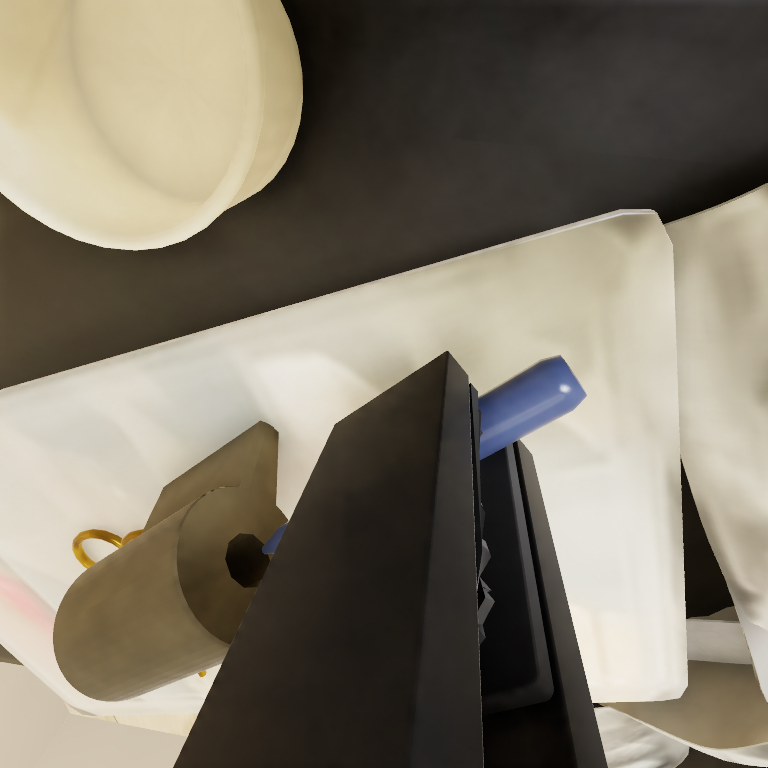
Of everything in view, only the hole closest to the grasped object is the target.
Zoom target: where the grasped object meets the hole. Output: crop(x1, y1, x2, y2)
crop(190, 480, 320, 610)
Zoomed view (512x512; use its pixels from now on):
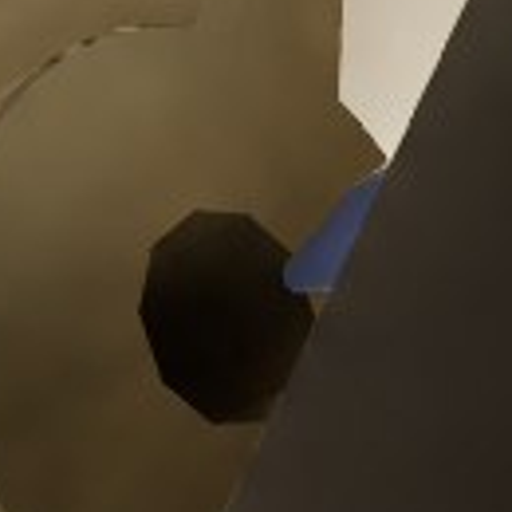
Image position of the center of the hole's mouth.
[231, 314]
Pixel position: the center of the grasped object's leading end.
[296, 276]
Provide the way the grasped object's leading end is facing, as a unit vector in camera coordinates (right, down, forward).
[-0.76, 0.52, 0.39]
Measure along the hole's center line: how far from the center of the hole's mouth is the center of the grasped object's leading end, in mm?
2.0 mm
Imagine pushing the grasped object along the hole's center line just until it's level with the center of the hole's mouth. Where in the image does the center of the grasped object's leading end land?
[273, 287]
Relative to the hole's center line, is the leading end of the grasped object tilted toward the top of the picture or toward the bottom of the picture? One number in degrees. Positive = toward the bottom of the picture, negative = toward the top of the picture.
2
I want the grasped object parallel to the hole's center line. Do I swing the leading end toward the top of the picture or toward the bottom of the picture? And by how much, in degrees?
Up, 2°
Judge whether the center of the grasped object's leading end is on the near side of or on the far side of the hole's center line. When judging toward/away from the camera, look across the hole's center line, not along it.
Far side
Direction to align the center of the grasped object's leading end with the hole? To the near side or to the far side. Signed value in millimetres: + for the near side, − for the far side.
3.7
